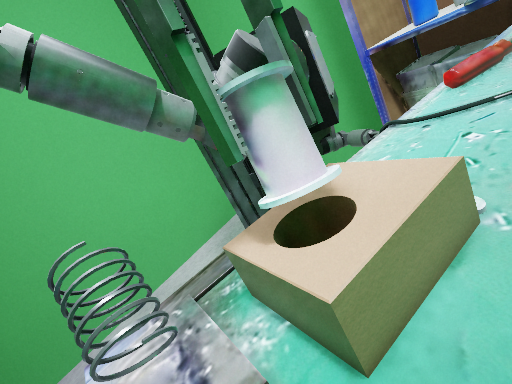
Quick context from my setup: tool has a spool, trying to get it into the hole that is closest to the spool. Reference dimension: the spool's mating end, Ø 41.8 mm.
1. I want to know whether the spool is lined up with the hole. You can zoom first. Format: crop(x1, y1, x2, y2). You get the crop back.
crop(190, 30, 480, 320)
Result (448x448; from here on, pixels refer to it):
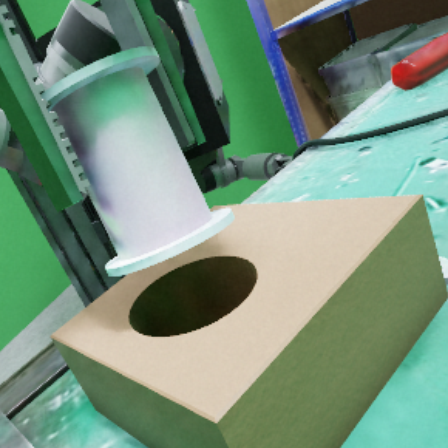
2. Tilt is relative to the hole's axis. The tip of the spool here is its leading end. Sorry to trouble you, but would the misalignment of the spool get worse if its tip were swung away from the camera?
No
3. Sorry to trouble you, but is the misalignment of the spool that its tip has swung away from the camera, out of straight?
No
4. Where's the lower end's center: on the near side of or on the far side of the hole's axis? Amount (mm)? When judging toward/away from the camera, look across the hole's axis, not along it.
Far side, 0.2 mm
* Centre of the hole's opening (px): [189, 292]
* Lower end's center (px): [169, 245]
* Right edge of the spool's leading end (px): [233, 215]
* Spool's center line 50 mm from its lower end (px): [98, 95]
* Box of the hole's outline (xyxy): [128, 255, 257, 337]
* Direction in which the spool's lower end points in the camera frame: [0.44, 0.89, 0.09]
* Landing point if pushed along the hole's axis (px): [191, 291]
